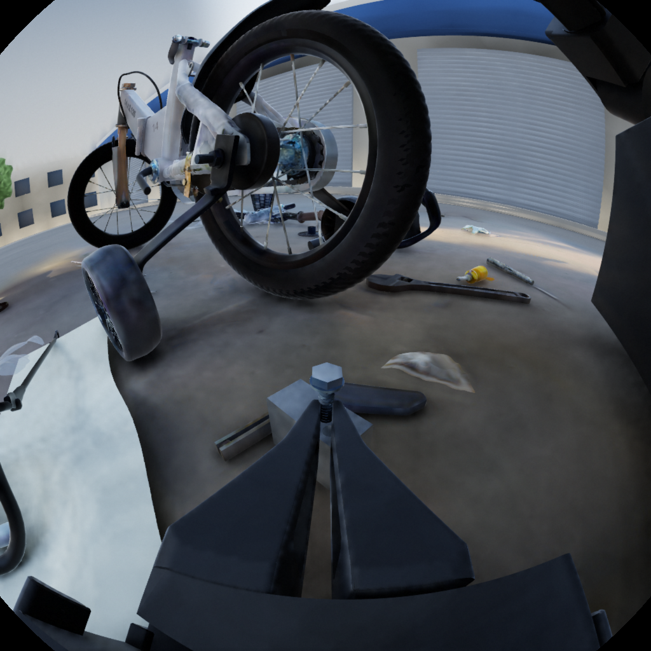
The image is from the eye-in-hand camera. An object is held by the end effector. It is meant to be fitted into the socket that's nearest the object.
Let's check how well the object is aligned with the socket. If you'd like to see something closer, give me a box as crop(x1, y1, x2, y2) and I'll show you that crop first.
crop(220, 330, 370, 480)
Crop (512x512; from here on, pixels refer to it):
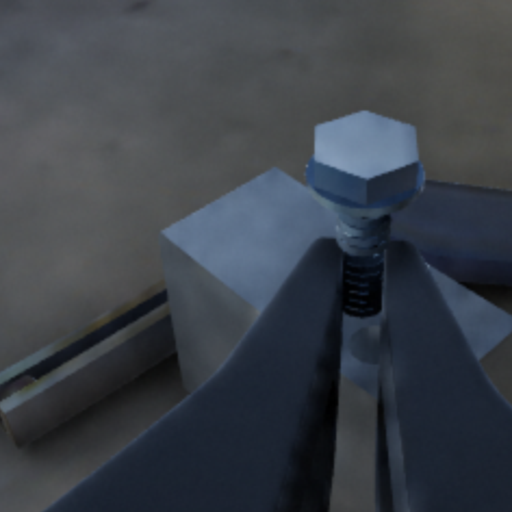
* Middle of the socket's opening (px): (374, 344)
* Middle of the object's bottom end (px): (361, 299)
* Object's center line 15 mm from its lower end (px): (364, 195)
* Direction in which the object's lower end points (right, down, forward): [-0.02, 0.89, 0.45]
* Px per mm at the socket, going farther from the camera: 5.7
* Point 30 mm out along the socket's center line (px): (378, 160)
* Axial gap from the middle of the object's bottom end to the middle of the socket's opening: 16.6 mm
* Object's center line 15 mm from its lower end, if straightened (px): (362, 196)
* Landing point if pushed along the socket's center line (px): (360, 393)
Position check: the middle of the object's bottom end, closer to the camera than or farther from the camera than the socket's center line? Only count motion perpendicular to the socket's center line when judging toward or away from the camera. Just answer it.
Closer
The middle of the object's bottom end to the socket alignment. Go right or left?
Right
